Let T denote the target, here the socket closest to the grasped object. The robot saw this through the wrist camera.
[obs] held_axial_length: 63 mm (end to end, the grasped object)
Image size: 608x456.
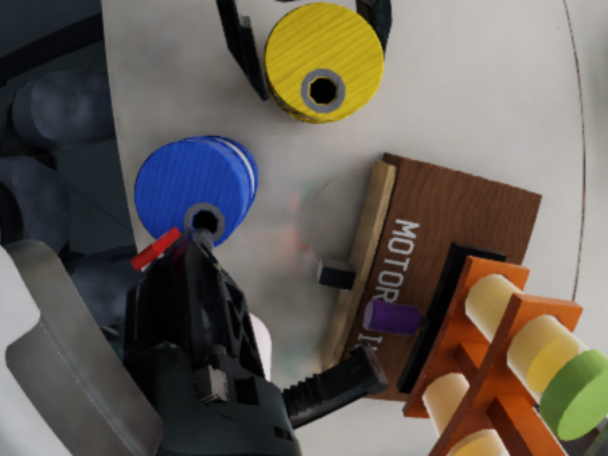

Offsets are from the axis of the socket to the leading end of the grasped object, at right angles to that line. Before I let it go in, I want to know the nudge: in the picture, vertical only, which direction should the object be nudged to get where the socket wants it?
Up
